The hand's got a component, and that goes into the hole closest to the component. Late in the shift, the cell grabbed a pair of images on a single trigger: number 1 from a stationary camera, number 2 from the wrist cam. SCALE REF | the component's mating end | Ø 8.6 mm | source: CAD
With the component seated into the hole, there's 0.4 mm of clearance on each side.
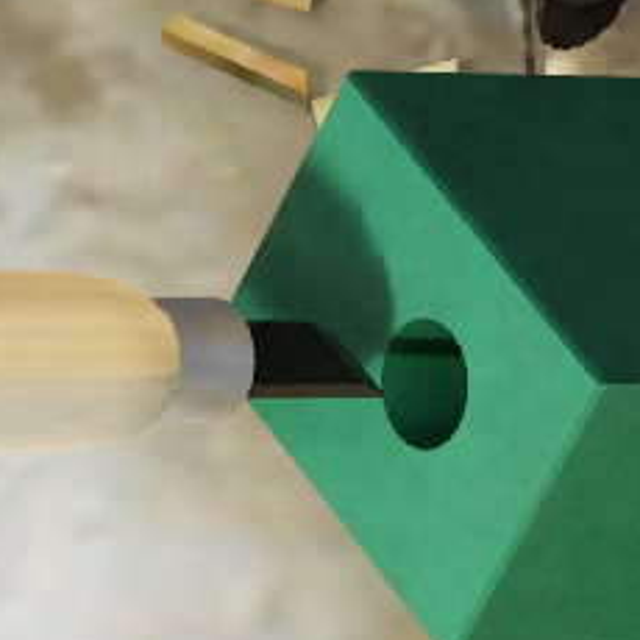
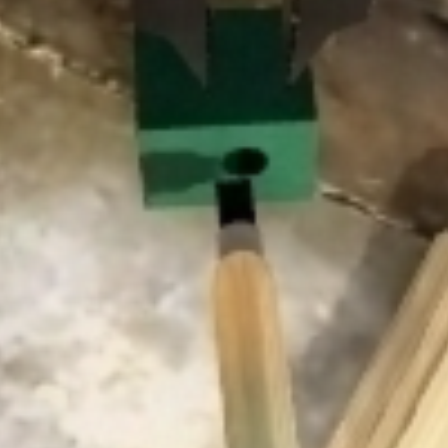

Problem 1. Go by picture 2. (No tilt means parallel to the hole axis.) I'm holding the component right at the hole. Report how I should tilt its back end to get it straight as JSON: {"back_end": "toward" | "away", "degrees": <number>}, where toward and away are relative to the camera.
{"back_end": "away", "degrees": 2}

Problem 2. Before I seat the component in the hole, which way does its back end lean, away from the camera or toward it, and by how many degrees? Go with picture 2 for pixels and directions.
Toward the camera, by 2 degrees.

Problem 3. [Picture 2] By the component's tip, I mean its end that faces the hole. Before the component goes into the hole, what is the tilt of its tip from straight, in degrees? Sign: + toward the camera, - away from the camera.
-2°

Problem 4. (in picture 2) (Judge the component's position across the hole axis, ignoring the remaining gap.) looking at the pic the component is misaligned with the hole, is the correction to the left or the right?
to the right

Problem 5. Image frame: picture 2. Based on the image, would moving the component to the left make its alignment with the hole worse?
Yes

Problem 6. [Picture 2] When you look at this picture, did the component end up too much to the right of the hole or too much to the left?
left
